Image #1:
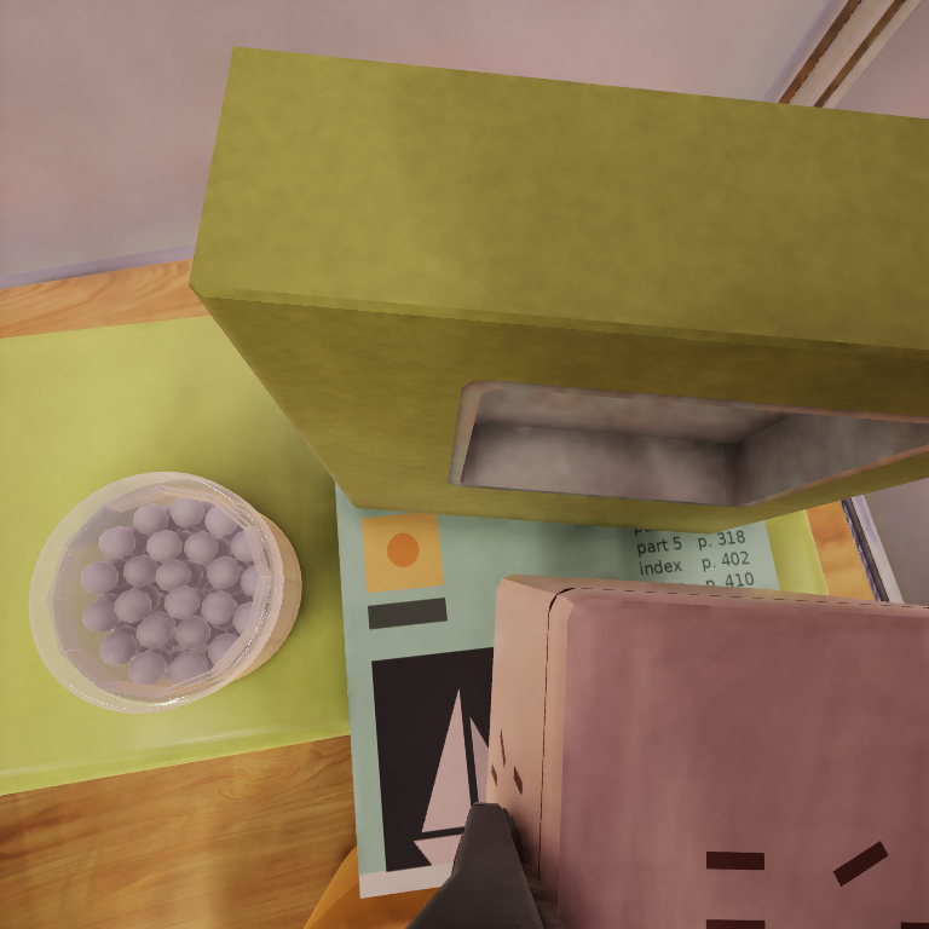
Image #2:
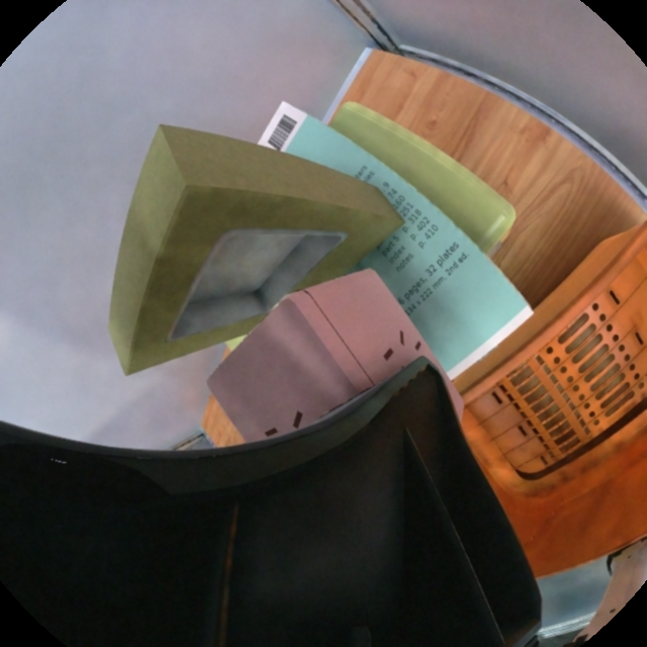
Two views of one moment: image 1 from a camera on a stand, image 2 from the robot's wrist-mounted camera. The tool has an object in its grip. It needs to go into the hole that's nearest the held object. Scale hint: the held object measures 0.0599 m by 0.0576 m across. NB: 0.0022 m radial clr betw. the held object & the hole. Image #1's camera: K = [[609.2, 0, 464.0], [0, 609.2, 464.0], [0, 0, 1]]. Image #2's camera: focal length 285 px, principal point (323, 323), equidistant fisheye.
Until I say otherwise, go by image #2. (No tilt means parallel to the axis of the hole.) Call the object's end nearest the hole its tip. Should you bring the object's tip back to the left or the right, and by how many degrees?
The right, 4°
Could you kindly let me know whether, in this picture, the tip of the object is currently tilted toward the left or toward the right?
The tip is tilted toward the left.
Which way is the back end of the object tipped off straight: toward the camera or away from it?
The back end is tipped away from the camera.
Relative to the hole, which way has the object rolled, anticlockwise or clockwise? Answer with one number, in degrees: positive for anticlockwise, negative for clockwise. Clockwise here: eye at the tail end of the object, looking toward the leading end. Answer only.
-2
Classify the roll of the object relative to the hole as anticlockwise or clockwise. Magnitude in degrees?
2° clockwise
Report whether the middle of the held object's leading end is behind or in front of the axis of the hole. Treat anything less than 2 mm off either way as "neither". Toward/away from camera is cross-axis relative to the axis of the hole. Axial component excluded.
in front
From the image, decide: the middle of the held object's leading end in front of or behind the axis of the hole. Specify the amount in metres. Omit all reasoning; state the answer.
0.0060 m in front
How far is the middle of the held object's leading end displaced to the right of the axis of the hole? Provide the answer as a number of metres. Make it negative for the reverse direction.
0.0047
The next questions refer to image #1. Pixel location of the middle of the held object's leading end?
(695, 588)
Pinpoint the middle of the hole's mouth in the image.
(648, 463)
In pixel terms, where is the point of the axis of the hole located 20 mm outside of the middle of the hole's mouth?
(649, 578)
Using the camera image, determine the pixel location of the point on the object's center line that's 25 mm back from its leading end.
(695, 745)
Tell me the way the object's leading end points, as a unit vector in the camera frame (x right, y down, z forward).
[0.06, -0.99, 0.15]
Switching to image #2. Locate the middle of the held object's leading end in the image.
(287, 320)
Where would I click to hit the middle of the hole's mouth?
(254, 286)
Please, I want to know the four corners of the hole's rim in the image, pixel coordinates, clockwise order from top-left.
(226, 235), (344, 236), (268, 311), (168, 340)
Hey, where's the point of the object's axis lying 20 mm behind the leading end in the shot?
(318, 364)
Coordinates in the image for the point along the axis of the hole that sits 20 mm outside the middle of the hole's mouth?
(277, 327)
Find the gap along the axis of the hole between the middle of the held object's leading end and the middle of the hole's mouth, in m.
0.0212
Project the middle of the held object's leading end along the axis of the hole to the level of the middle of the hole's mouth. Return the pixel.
(261, 276)
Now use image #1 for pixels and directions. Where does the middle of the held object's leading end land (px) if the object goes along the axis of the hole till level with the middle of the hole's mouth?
(693, 465)
